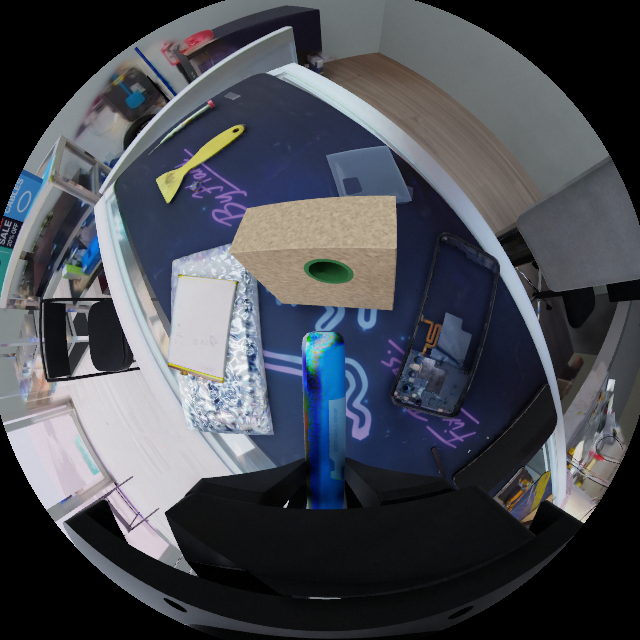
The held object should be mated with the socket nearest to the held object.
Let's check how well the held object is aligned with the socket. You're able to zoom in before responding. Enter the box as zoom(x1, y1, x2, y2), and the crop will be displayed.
zoom(140, 230, 410, 500)
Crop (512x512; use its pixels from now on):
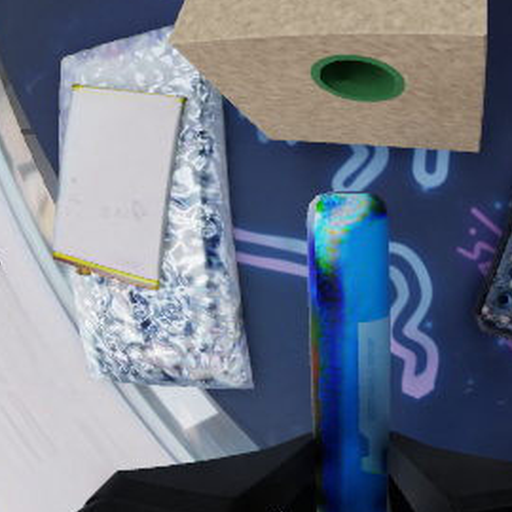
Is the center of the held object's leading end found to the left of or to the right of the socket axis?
right
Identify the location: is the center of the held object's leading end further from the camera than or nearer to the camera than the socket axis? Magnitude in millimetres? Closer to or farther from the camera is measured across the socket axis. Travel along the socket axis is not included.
nearer, 0.2 mm
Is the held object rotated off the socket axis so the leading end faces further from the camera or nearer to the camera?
nearer
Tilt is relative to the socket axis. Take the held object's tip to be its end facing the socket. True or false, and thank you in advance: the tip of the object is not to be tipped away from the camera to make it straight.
False
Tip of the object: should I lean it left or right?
Right.
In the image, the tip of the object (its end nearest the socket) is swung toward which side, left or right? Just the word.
left
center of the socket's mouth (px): (357, 80)
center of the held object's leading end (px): (347, 191)
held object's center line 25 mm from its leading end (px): (348, 295)
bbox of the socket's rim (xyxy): [319, 59, 396, 98]
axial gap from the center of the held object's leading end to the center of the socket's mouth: 29.8 mm
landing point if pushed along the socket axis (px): (365, 81)
